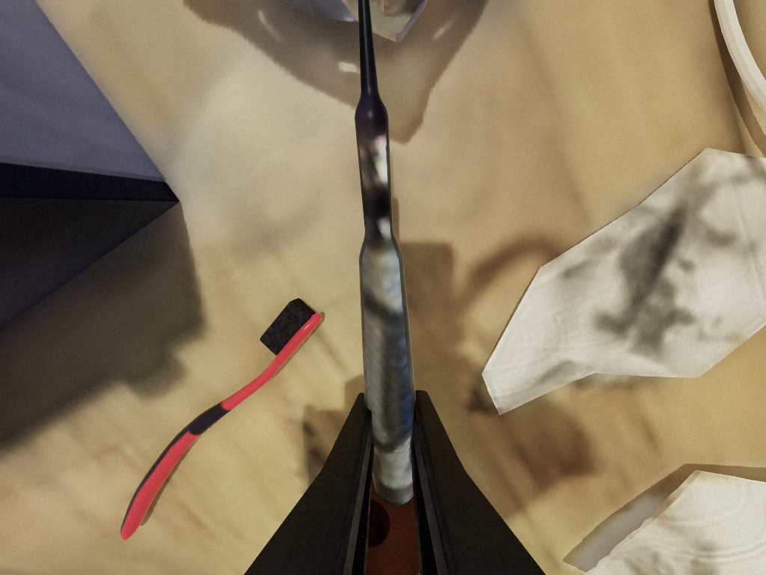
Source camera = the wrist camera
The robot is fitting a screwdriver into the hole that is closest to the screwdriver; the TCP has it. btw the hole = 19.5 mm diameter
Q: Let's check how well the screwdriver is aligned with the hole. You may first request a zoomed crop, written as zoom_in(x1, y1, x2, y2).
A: zoom_in(200, 255, 520, 575)
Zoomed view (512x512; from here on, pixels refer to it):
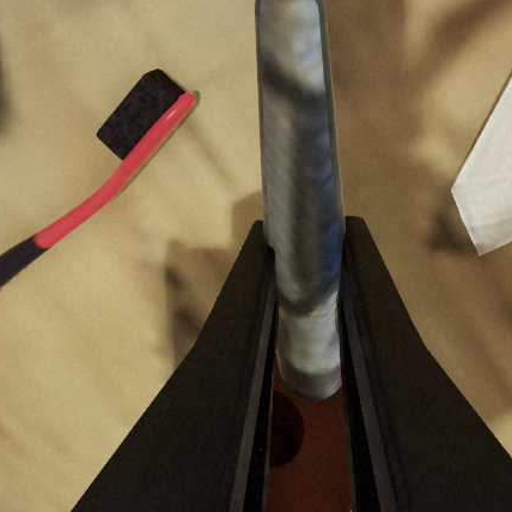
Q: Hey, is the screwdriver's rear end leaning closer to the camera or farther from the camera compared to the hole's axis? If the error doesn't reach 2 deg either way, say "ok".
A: closer
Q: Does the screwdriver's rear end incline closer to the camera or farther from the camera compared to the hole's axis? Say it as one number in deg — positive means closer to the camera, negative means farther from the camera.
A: 15.5
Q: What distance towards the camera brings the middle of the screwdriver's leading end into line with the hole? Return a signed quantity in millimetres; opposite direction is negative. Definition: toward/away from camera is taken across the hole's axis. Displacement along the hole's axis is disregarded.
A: -0.9
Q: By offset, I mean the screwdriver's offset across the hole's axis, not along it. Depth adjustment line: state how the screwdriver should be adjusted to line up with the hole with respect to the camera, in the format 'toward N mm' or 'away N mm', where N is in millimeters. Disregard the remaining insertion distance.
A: away 0.9 mm
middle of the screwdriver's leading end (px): [313, 361]
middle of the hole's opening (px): [268, 425]
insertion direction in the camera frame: [-0.18, 0.95, 0.26]
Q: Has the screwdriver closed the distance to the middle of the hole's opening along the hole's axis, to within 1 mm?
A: no
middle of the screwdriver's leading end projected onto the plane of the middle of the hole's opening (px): [294, 438]
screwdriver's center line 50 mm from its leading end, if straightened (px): [356, 183]
